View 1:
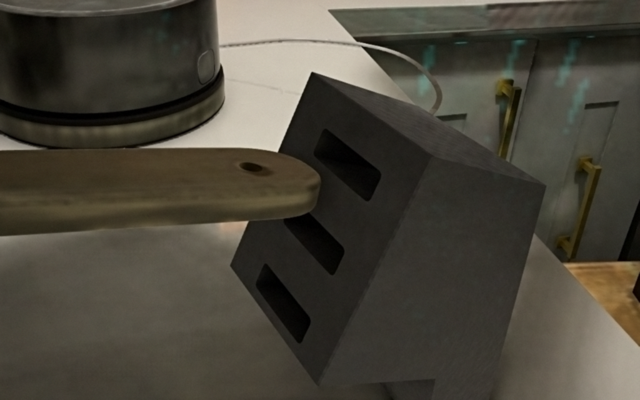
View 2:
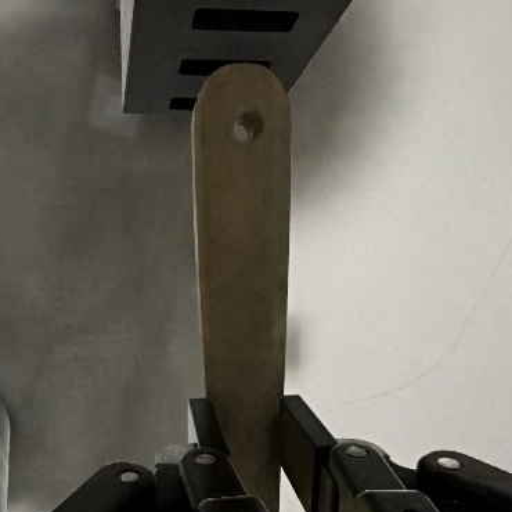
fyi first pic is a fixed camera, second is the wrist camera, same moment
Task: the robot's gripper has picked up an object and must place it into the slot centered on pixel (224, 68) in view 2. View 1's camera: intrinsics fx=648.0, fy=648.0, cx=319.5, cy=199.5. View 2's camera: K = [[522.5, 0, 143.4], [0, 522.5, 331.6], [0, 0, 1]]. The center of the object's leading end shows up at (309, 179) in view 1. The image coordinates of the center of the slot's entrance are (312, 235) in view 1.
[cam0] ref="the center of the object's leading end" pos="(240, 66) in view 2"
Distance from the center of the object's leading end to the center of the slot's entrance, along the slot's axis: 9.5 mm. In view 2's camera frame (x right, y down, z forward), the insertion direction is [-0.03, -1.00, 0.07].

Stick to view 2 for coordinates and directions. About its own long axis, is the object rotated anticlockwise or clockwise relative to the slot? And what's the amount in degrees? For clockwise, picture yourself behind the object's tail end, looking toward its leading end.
4 deg anticlockwise

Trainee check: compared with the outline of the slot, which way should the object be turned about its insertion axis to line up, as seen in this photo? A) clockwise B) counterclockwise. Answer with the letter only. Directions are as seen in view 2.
A

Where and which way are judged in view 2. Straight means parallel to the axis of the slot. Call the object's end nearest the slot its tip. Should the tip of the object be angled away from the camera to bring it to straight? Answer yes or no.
yes

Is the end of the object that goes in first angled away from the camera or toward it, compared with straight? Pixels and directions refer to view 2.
toward

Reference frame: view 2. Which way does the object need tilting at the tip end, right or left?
Left

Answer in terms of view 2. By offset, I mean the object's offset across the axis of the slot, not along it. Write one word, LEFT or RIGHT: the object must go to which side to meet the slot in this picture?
LEFT

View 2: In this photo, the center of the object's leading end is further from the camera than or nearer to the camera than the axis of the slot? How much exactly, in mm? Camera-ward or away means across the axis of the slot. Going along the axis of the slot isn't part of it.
16 mm nearer

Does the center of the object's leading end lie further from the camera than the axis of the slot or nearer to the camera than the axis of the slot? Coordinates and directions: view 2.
Nearer
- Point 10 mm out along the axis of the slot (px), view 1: (283, 232)
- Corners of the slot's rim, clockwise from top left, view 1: (293, 196), (346, 250), (332, 277), (282, 222)
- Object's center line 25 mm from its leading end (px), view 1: (225, 183)
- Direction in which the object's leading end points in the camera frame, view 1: [0.82, -0.05, 0.57]
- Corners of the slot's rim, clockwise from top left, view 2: (182, 58), (273, 61), (264, 77), (177, 74)
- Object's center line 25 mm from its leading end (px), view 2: (241, 154)
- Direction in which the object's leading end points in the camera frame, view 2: [-0.03, -0.99, -0.12]
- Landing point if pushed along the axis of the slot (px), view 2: (239, 35)
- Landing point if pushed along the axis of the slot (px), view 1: (336, 184)

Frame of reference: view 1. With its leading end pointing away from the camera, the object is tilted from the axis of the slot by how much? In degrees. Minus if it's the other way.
-3

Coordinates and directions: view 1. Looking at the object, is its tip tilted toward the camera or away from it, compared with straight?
toward
